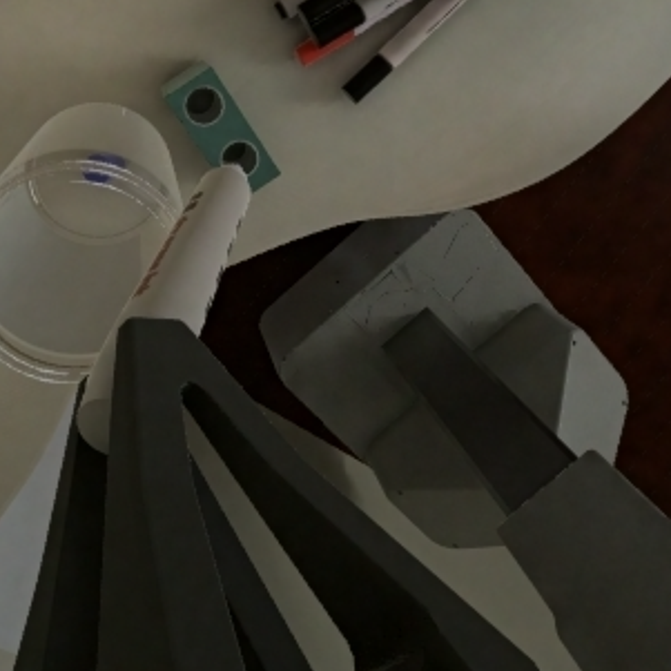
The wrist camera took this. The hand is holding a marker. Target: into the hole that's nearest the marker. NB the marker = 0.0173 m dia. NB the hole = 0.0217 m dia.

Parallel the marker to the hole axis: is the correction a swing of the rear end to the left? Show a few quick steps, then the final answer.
Leading end at (237, 165)
50 mm back along its center line: (207, 227)
If it were straight, that would be at (266, 208)
The difference has a component of 57.6 px to the left
At about 3.47 px/mm, that's 57.6 / 3.47 = 16.6 mm
Its rear end leans asin(16.6 / 50) = 19° that way, so its leading end points to the right
Answer: No
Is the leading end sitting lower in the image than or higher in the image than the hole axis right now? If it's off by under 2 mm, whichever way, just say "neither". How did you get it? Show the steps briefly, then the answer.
Leading end at (237, 165), hole at (204, 106)
Gap along the axis ≈ 142.0 mm
Pushed straight in, it lands at (197, 107)
Its miss has a component of 1.2 px toward the bottom of the picture
Scale that way ≈ 1.68 px/mm
Offset = 1.2 / 1.68 = 0.7 mm
Answer: neither
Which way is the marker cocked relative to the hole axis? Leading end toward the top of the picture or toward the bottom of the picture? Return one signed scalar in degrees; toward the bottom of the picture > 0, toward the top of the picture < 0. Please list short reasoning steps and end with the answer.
Leading end at (237, 165)
50 mm back along its center line: (207, 227)
If it were straight, that would be at (266, 208)
The difference has a component of 21.1 px toward the bottom of the picture
At about 3.34 px/mm, that's 21.1 / 3.34 = 6.3 mm
Its rear end leans asin(6.3 / 50) = 7° that way, so its leading end points toward the top of the picture
Answer: -7
